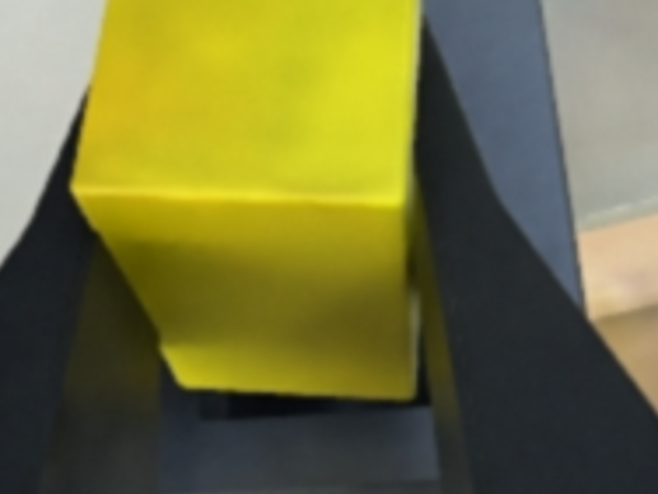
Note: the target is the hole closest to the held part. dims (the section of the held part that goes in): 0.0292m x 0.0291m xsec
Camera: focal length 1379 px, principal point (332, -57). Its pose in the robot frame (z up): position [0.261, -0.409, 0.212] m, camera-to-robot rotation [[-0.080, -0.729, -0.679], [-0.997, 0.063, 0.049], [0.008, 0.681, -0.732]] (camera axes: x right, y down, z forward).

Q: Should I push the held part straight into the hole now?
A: Not yet. Twist the held part 7° counterclockwise, as seen from its tail end. Then slide it straight in.
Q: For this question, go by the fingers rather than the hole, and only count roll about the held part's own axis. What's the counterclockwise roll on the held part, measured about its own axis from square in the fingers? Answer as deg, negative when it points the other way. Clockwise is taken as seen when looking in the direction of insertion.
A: -7
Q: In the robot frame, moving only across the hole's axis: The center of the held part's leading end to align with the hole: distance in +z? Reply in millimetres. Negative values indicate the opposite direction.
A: -0.2
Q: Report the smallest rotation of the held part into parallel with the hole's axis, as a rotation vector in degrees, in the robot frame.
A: [0, -1, 0]
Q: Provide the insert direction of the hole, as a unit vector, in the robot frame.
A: [-0.97, 0.00, -0.25]
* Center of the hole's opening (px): (314, 295)
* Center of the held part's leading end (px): (306, 279)
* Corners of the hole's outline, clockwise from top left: (200, 195), (421, 179), (441, 406), (198, 422)
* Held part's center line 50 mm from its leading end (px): (259, 100)
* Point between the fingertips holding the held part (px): (282, 59)
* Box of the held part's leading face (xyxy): [179, 169, 425, 402]
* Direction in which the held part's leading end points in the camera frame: [0.08, 0.55, 0.83]
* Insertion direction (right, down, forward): [0.08, 0.54, 0.84]
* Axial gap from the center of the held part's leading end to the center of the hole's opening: 7.1 mm
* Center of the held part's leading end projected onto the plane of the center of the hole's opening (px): (311, 297)
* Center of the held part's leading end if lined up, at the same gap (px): (310, 277)
